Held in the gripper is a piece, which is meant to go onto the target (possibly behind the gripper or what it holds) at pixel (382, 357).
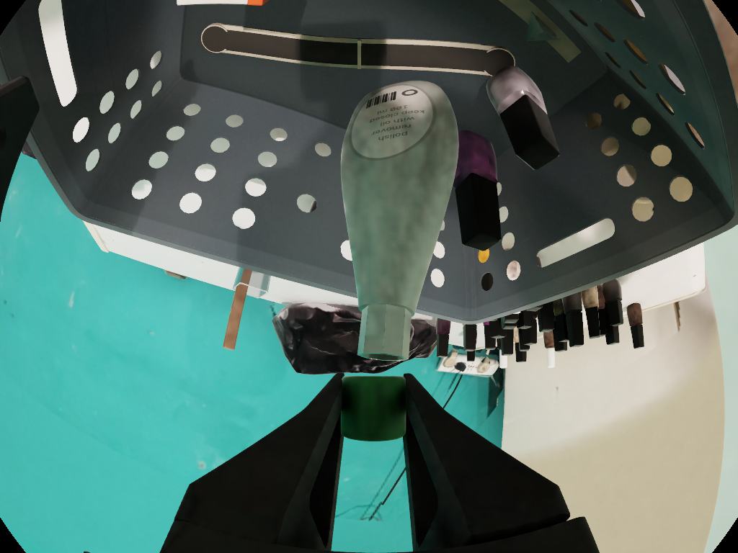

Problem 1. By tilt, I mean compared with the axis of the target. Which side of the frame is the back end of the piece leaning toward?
Right
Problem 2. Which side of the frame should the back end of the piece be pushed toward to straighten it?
Left
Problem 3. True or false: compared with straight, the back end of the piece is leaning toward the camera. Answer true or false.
false
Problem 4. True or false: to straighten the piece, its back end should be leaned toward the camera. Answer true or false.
true
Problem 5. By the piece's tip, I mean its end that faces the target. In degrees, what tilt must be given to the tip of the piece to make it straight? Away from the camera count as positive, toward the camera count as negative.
+4°
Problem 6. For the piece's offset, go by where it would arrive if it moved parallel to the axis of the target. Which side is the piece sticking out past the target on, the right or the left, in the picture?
left
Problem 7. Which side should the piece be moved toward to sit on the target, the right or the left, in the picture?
right
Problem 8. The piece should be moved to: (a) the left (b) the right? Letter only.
b
